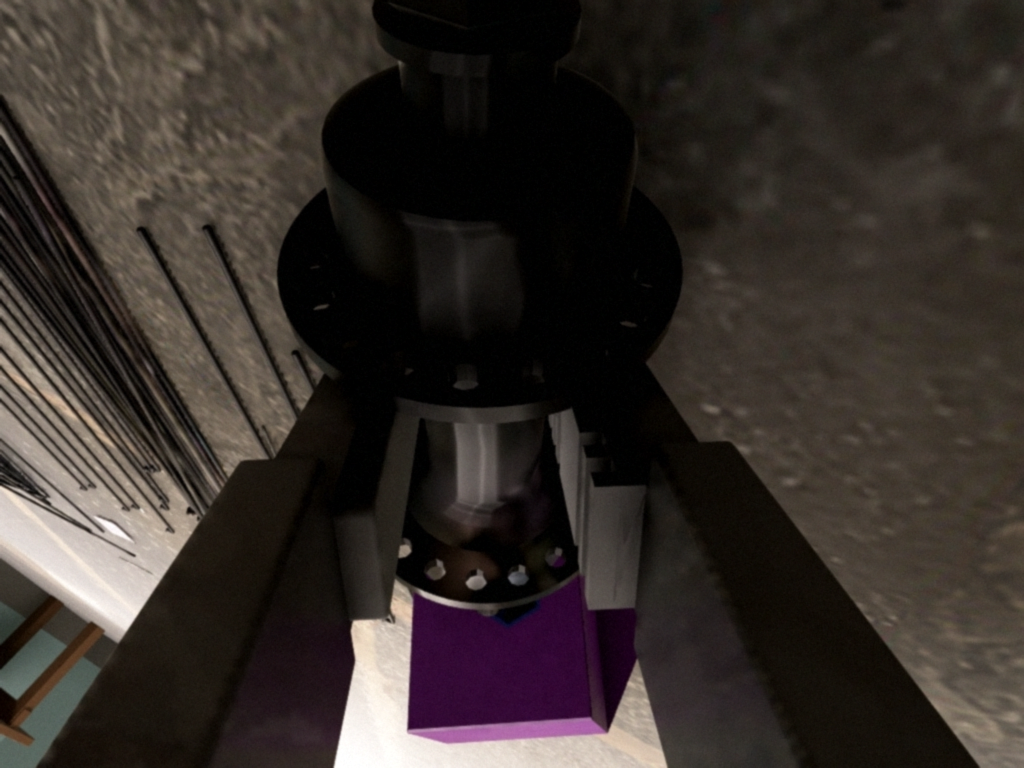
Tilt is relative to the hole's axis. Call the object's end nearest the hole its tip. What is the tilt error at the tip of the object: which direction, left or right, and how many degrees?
Left, 14.3°
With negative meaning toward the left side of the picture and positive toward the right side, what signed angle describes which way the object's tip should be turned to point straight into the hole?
+14.3°
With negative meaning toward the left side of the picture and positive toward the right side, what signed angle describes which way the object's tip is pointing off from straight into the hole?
-14.3°
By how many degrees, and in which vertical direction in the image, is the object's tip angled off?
6.1° down
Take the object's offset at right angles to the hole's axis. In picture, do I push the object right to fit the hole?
Yes
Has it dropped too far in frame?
Yes
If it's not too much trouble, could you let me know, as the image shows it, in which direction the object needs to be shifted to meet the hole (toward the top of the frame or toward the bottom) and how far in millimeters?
Toward the top of the frame, 4.5 mm
